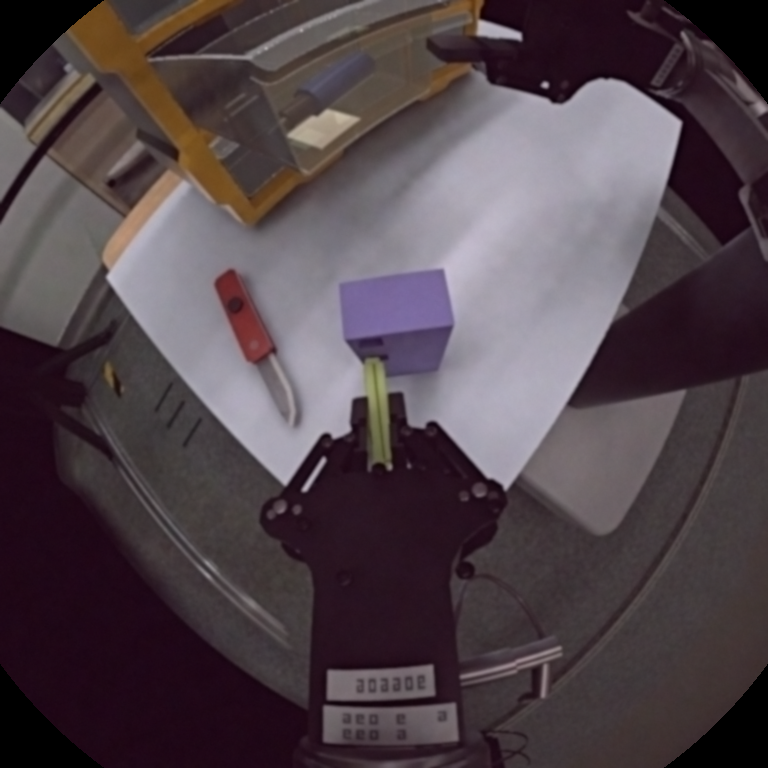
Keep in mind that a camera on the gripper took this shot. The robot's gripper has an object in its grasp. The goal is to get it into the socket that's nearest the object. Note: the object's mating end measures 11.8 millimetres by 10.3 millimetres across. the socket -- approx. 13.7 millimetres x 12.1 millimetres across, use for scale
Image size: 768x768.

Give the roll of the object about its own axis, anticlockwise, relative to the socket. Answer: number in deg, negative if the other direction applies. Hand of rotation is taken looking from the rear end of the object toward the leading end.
-13
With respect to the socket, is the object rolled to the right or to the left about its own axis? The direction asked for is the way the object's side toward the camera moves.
right
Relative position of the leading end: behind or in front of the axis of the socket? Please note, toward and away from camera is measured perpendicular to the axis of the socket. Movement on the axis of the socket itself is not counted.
in front
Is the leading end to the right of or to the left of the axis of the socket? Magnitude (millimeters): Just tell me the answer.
3 mm left
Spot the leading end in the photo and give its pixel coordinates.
[371, 360]
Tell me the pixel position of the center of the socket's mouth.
[377, 358]
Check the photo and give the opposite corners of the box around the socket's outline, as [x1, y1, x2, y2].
[365, 353, 389, 362]
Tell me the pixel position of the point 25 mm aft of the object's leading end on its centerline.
[376, 406]
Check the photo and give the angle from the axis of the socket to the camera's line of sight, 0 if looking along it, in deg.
76
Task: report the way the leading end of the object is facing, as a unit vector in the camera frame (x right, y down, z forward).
[-0.11, -0.97, 0.22]
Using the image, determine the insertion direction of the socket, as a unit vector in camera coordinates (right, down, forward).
[-0.12, -0.98, 0.16]
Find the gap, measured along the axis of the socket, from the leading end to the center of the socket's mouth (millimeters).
3
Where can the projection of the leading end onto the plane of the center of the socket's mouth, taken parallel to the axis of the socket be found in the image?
[371, 355]
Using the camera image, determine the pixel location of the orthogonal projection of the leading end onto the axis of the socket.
[378, 363]
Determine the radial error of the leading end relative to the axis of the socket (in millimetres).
9
